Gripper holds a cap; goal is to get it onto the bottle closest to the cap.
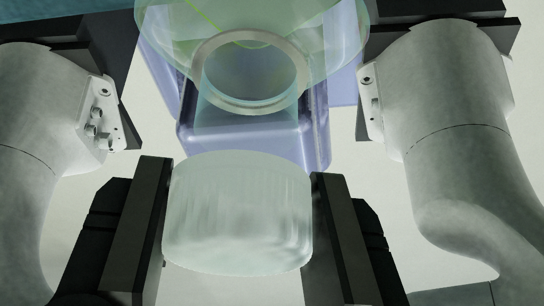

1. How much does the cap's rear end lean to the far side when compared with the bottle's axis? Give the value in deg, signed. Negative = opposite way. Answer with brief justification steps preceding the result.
If it were straight, the cap would be seen about 58° from end-on
It's seen about 65° from end-on
Its rear end leans 65 - 58 = 7° to the far side, so its leading end points to the near side
Answer: +7

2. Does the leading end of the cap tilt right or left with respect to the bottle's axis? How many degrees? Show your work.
Leading end at x=241, y=183
10 mm back along its center line: x=238, y=224
If it were straight, that would be at x=238, y=222
The difference has a component of 0.4 px right
At about 4.61 px/mm, that's 0.4 / 4.61 = 0.1 mm
Its rear end leans asin(0.1 / 10) = 1° that way, so its leading end points left
Answer: Left, 1 degree
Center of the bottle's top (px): x=249, y=77
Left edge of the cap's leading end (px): x=170, y=179
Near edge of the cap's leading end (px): x=243, y=149
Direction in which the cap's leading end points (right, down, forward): [0.02, -0.87, 0.49]
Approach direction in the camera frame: [0.02, -0.81, 0.59]
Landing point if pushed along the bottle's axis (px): x=248, y=77
